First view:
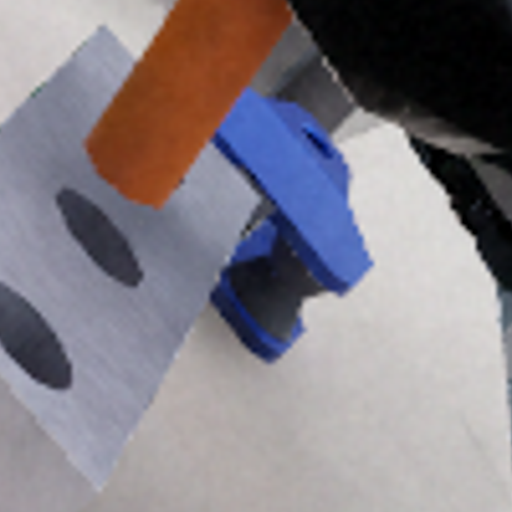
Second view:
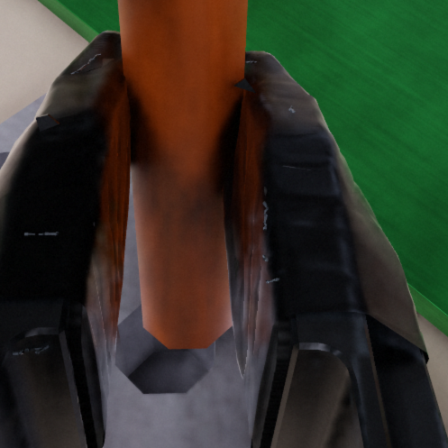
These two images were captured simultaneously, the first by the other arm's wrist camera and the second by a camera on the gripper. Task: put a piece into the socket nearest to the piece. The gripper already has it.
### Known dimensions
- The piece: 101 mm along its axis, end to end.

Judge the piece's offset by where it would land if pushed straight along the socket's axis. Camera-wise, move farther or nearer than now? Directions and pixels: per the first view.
Nearer
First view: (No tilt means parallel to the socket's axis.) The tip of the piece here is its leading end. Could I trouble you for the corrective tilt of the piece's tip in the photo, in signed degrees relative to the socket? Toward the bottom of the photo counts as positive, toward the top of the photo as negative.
-9°
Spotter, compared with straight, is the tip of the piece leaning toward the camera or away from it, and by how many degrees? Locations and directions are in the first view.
Away from the camera, 10°
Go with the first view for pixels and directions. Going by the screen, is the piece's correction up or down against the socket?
The correction is down on the screen.
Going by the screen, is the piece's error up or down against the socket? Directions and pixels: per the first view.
The error is up on the screen.
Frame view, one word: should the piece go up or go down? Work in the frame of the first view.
down
